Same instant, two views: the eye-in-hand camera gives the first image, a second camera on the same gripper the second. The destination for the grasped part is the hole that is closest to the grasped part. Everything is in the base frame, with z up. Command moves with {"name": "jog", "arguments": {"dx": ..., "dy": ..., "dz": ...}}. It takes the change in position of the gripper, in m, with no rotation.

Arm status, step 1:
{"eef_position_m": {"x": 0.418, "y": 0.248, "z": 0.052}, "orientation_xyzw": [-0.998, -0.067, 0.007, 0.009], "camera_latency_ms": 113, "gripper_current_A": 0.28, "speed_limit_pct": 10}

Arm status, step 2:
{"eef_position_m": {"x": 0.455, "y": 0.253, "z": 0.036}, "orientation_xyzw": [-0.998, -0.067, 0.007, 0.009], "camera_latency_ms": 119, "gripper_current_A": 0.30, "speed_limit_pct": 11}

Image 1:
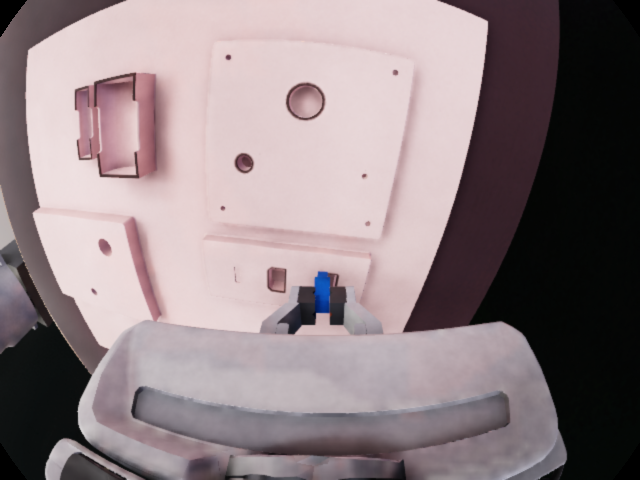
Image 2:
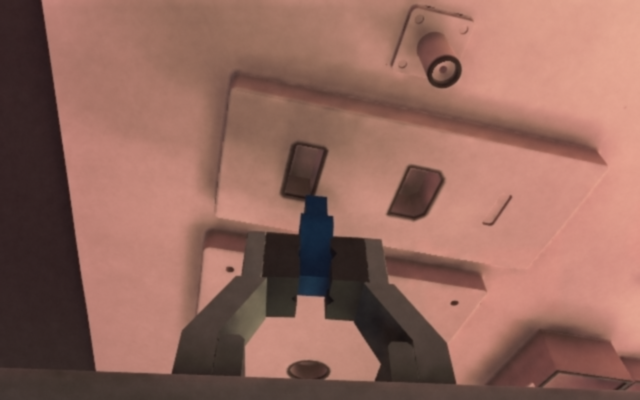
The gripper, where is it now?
{"x": 0.455, "y": 0.253, "z": 0.036}
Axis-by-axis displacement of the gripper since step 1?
{"x": 0.037, "y": 0.005, "z": -0.016}
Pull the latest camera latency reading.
119 ms
